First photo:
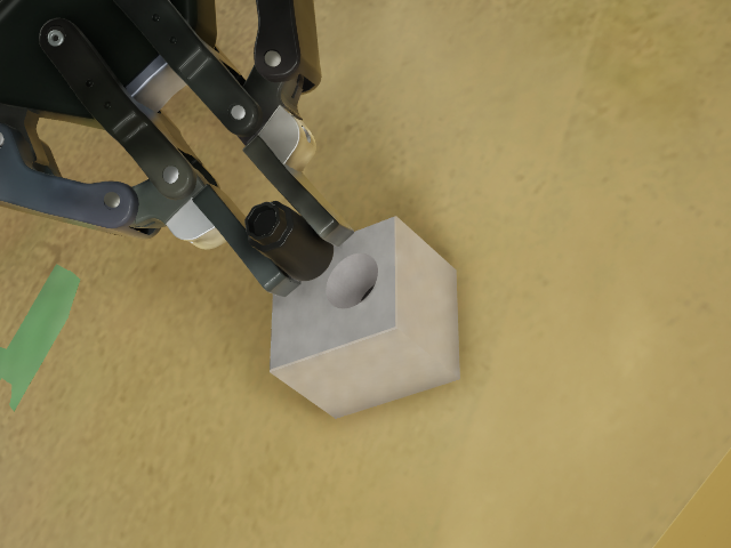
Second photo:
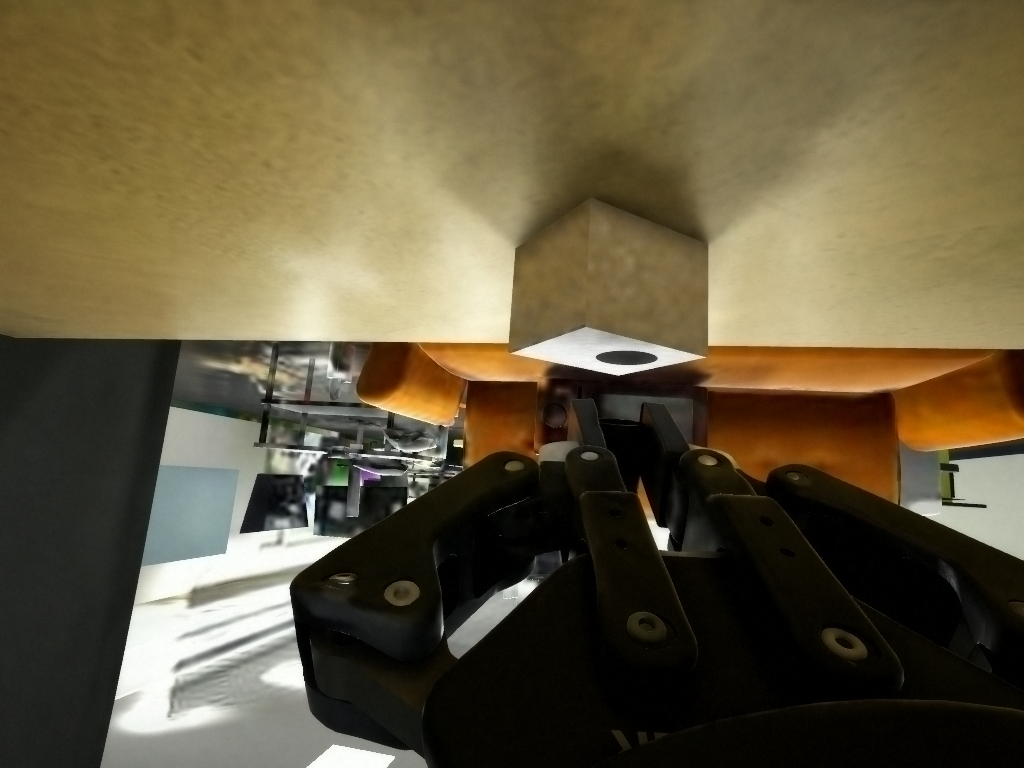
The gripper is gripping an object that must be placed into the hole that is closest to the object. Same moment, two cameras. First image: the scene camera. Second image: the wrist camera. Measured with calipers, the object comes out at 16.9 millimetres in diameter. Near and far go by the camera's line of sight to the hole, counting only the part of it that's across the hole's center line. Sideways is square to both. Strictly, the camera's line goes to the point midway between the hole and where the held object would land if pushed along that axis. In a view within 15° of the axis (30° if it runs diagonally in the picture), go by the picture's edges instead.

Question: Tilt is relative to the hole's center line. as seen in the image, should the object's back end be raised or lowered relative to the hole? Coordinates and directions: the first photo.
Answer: it should be raised.
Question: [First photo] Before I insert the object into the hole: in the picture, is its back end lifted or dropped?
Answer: Dropped
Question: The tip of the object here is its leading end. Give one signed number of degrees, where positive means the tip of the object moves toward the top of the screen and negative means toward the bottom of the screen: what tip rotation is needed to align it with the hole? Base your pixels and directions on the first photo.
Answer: -2
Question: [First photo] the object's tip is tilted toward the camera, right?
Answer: no
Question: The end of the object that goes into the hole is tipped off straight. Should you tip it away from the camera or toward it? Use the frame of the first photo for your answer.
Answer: toward
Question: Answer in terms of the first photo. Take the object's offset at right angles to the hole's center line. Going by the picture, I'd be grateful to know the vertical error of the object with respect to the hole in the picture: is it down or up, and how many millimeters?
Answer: Down, 2.2 mm
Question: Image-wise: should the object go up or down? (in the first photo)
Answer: Up
